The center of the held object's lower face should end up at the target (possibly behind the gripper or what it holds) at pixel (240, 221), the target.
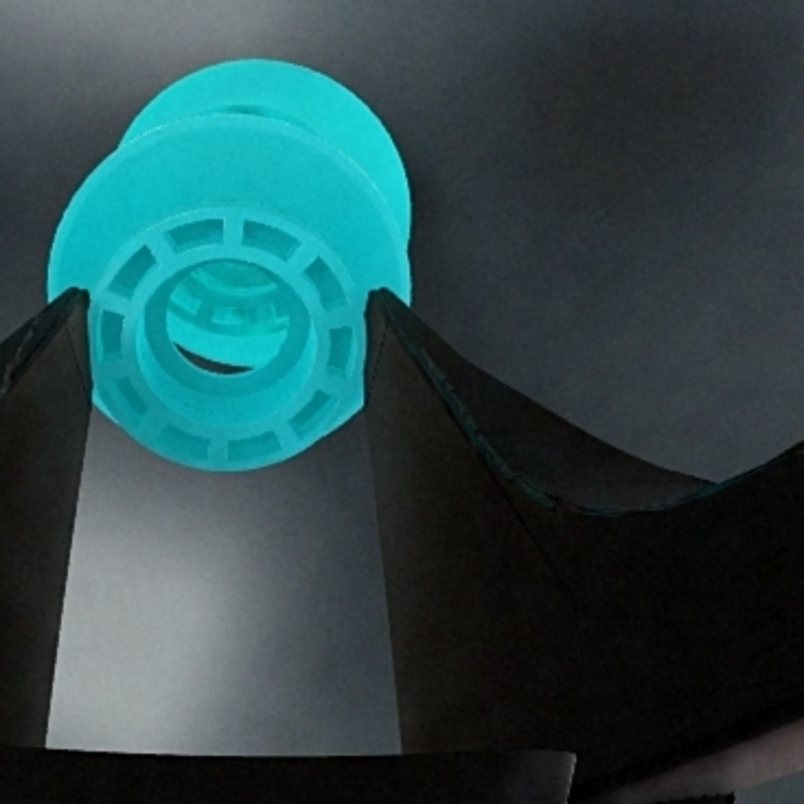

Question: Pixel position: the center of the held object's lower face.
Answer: (228, 294)

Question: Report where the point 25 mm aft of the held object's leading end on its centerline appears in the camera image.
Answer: (225, 344)

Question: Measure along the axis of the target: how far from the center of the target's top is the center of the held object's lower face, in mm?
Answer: Can't tell exactly when looking along the axis: probably 0 to 12 mm. A side view would help.

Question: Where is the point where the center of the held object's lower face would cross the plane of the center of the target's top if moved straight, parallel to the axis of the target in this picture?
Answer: (233, 289)

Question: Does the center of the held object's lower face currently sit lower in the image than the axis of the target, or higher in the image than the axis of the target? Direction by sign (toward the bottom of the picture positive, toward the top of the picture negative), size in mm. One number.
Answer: +12.2

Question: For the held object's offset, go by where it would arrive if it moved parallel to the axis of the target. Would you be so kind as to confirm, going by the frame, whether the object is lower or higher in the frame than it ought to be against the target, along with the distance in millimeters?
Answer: Lower, 12.2 mm

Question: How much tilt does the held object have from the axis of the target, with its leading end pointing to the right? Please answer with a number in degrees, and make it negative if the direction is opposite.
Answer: -6

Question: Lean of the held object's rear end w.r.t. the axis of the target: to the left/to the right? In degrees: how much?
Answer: Right, 6°

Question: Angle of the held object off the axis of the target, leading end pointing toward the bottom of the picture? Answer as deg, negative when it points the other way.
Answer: -10

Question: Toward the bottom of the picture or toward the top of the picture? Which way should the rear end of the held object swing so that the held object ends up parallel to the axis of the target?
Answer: Up

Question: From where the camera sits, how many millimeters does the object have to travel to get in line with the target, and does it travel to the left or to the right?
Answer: 1.2 mm, to the right

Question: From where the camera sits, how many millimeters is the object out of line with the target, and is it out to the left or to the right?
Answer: 1.2 mm, to the left
